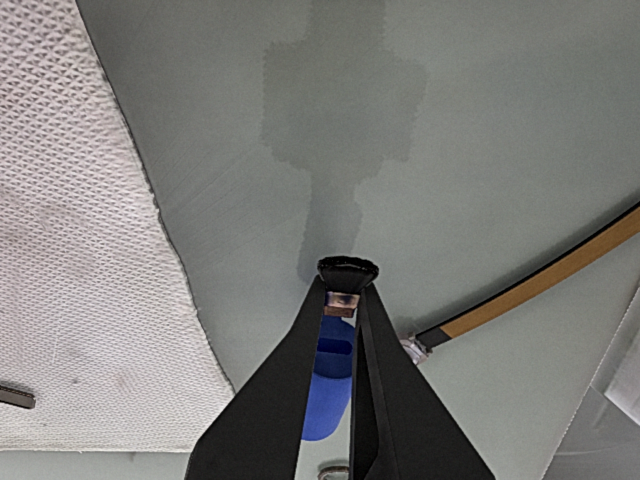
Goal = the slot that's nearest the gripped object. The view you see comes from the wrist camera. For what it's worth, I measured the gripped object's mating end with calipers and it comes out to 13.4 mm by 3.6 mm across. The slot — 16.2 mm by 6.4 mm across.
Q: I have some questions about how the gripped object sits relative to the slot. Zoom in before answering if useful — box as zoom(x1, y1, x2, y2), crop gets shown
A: zoom(260, 190, 450, 380)
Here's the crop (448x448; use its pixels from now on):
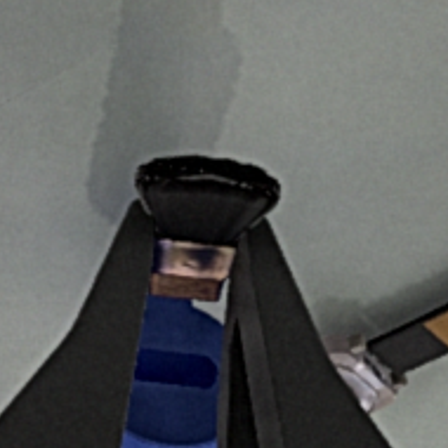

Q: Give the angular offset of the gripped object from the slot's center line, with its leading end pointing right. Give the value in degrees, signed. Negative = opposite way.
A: 2

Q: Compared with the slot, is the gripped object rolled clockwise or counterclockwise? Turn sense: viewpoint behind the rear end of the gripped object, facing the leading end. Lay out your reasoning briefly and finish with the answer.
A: Across its leading end, its midline runs from (146, 287) to (220, 295)
Matched to the slot, that would run from (146, 289) to (220, 293)
So it's rolled about 3° clockwise
Answer: clockwise

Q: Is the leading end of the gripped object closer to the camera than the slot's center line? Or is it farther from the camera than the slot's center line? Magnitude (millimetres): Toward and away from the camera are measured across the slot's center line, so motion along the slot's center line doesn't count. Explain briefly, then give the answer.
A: Leading end at (183, 291), slot at (169, 367)
Gap along the axis ≈ 8.9 mm
Pushed straight in, it lands at (171, 325)
Its miss has a component of 40.4 px farther from the camera
Scale that way ≈ 4.85 px/mm
Offset = 40.4 / 4.85 = 8.3 mm
Answer: 8.3 mm farther

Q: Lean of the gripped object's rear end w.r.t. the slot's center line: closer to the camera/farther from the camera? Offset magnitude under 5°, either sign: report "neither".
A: closer

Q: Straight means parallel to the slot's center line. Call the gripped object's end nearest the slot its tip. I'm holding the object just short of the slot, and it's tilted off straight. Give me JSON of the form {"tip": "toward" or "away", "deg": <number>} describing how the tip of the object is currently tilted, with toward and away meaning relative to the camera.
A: {"tip": "away", "deg": 19}
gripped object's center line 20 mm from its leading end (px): (195, 237)
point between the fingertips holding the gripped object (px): (193, 232)
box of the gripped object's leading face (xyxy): [146, 279, 220, 304]
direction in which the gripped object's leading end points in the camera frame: [-0.06, 0.53, 0.85]
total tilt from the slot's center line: 19°
